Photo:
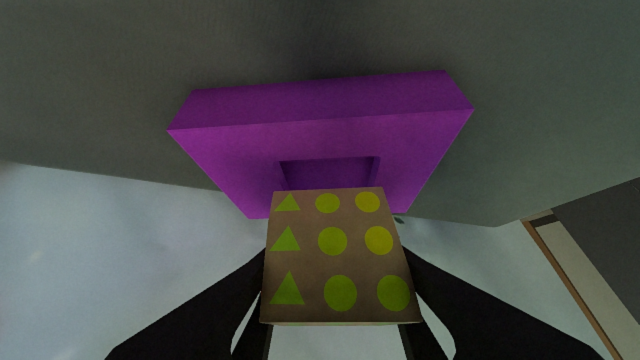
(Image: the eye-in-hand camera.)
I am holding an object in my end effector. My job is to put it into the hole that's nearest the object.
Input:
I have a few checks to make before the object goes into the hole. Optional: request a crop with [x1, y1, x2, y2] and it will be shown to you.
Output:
[220, 120, 460, 360]
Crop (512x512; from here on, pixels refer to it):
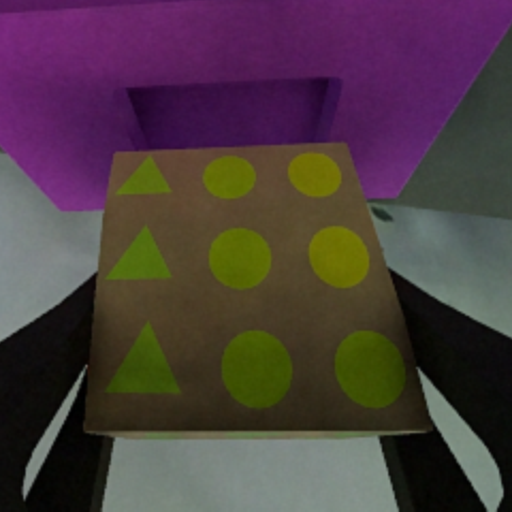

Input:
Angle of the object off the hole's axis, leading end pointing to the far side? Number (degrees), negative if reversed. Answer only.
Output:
3

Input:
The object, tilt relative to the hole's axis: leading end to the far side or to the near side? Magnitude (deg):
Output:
Far side, 3°

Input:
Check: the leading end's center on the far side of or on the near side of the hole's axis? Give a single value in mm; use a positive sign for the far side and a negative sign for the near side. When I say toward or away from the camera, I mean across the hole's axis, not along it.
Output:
-0.1

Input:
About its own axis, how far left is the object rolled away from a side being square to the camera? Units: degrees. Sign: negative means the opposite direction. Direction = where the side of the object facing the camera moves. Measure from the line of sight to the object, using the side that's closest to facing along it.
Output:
1
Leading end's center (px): (233, 201)
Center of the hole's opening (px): (230, 145)
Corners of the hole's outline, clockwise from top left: (108, 88), (346, 74), (315, 185), (153, 192)
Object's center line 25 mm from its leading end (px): (236, 288)
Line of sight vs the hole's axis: 58°
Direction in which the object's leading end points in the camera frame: [0.00, -0.79, 0.61]
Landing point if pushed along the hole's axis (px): (230, 145)
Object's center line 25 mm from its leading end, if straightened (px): (237, 289)
